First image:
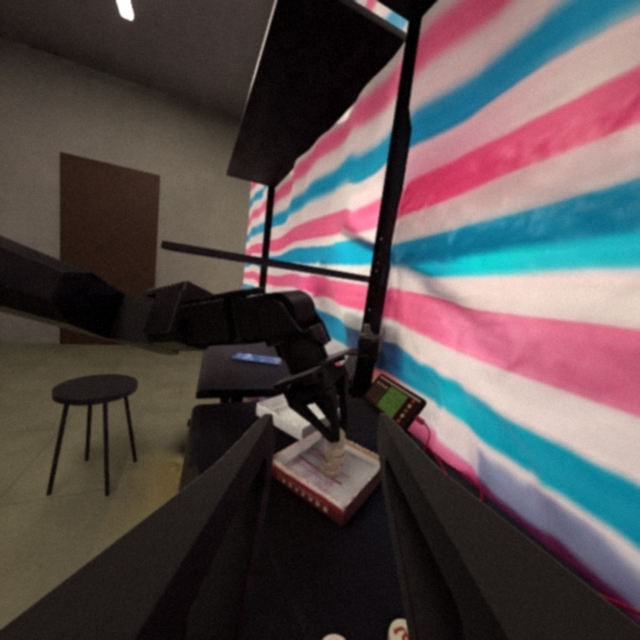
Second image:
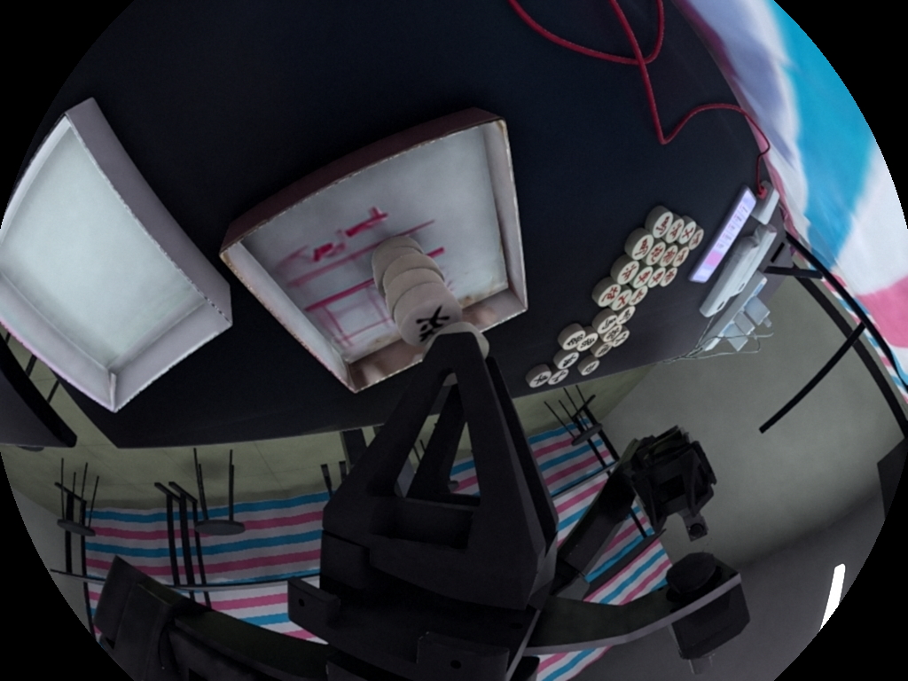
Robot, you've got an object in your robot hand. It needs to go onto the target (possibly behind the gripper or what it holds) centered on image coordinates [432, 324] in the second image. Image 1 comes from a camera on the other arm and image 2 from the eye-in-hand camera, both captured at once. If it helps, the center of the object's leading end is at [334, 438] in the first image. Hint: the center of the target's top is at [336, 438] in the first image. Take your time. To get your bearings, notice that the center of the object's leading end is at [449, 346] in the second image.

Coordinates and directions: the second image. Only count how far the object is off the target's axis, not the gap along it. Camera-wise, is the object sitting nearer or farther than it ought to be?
farther
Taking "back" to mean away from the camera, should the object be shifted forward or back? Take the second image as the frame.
forward
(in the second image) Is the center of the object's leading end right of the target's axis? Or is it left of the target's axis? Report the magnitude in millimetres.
2.2 mm right
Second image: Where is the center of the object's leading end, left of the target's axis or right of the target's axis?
right
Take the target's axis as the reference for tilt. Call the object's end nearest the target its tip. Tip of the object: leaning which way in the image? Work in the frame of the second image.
Left
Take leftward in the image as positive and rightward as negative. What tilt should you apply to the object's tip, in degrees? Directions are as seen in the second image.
-11°
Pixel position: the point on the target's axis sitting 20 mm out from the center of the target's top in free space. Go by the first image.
[338, 424]
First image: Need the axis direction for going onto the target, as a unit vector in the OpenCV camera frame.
[-0.12, 0.98, 0.13]
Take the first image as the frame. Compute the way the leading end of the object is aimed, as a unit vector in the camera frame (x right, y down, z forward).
[-0.24, 0.93, 0.26]
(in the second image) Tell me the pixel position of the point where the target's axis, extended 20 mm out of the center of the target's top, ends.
[451, 363]
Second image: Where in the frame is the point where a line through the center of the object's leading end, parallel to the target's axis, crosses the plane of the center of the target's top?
[444, 337]
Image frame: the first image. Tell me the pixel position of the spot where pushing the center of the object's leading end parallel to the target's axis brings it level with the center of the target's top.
[333, 441]
